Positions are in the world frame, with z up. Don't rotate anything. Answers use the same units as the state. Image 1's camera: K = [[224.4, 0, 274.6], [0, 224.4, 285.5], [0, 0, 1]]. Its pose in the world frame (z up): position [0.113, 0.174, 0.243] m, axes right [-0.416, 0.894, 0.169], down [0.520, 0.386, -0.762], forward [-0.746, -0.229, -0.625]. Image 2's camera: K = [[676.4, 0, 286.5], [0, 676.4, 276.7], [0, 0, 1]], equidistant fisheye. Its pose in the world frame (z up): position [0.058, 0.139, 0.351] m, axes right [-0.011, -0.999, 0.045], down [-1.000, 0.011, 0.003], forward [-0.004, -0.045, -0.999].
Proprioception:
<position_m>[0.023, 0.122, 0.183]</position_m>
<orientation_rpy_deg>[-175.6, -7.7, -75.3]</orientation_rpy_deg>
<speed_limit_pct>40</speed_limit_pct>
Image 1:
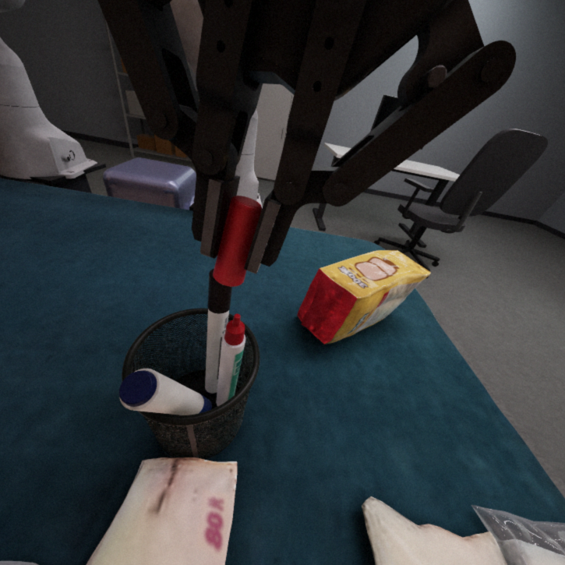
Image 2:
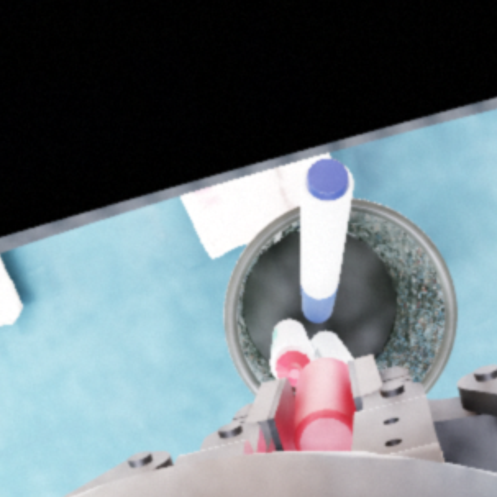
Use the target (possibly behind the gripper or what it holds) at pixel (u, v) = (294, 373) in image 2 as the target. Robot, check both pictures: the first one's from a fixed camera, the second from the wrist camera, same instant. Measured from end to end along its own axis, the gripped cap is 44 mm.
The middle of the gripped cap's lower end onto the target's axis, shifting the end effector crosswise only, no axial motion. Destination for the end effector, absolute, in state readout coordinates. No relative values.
[0.023, 0.130, 0.183]
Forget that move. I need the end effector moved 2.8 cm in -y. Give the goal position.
[0.023, 0.094, 0.183]
